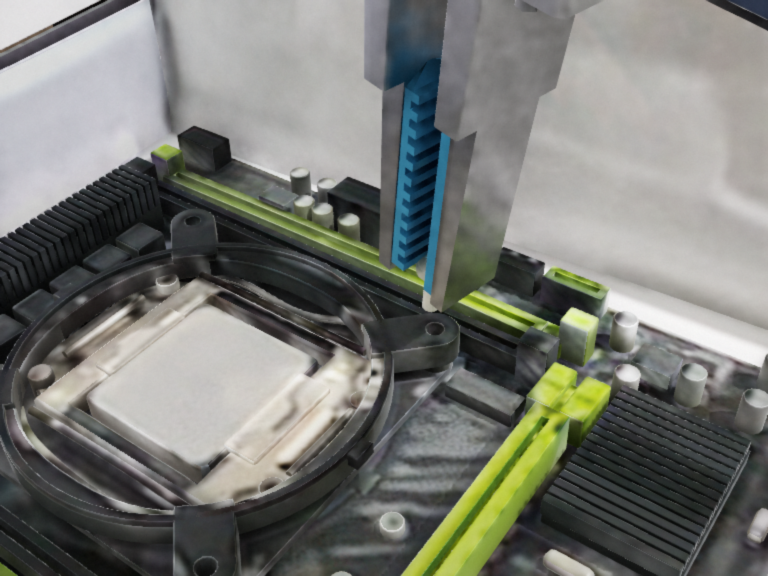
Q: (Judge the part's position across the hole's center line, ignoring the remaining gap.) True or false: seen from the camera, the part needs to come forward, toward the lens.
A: True

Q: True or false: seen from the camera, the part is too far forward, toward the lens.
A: False

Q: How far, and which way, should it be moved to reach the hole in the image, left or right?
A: 1.2 mm right
